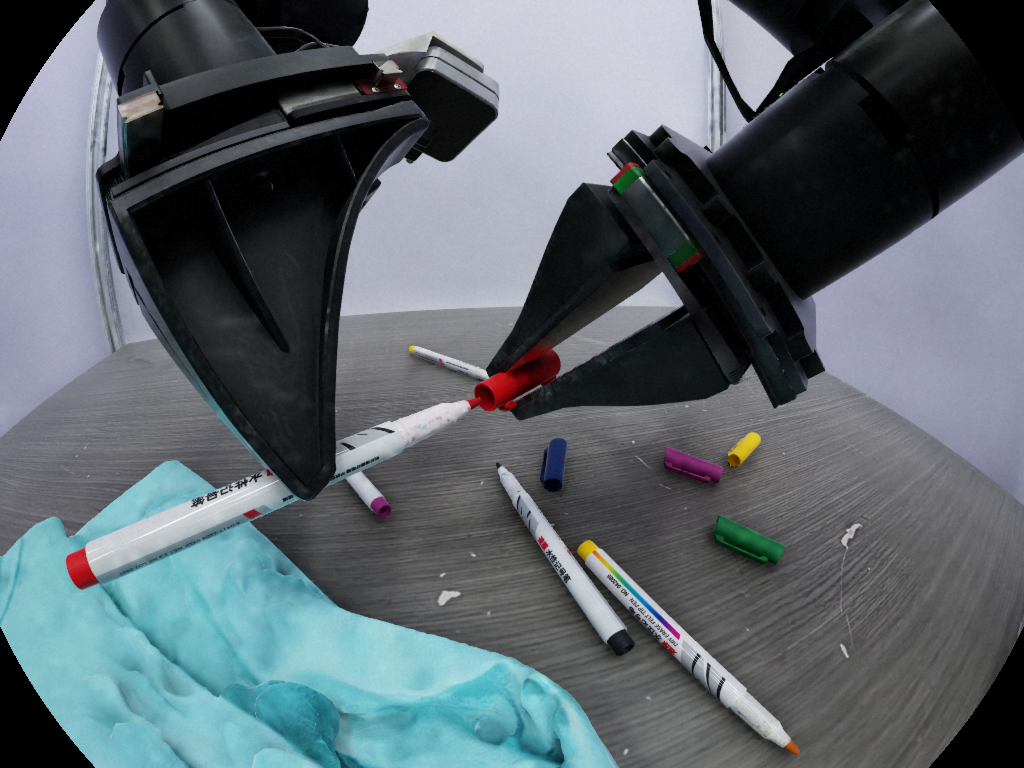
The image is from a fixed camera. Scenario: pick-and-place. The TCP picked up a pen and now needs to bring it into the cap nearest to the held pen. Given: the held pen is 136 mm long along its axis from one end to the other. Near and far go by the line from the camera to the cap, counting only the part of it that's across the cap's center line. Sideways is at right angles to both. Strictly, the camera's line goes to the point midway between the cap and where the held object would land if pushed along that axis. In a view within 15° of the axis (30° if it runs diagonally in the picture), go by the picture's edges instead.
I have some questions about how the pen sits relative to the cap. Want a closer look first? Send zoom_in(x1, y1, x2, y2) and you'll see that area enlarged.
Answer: zoom_in(390, 350, 490, 450)
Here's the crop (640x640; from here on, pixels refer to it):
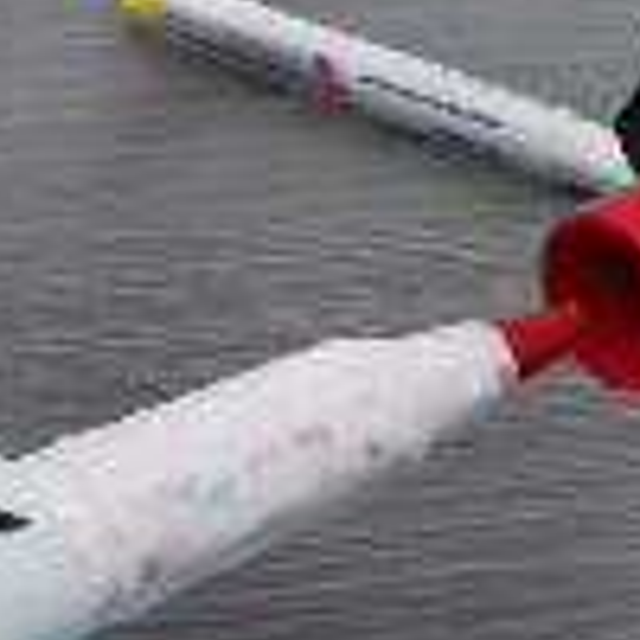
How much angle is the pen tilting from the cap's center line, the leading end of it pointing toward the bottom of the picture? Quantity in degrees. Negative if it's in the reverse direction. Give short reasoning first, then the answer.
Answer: Leading end at (583, 319)
30 mm back along its center line: (133, 512)
If it were straight, that would be at (151, 550)
The difference has a component of 42.6 px toward the top of the picture
At about 21.28 px/mm, that's 42.6 / 21.28 = 2.0 mm
Its rear end leans asin(2.0 / 30) = 4° that way, so its leading end points toward the bottom of the picture
Answer: 4
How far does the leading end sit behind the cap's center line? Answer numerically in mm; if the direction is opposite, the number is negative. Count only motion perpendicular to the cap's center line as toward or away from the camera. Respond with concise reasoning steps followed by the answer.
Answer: Leading end at (583, 319), cap at (606, 304)
Gap along the axis ≈ 1.7 mm
Pushed straight in, it lands at (604, 308)
Its miss has a component of 3.7 px away from the viewer
Scale that way ≈ 11.73 px/mm
Offset = 3.7 / 11.73 = 0.3 mm
Answer: 0.3
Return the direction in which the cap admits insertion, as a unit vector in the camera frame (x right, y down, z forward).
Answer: [0.63, -0.34, 0.70]
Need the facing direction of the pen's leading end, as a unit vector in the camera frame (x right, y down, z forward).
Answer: [0.66, -0.28, 0.70]
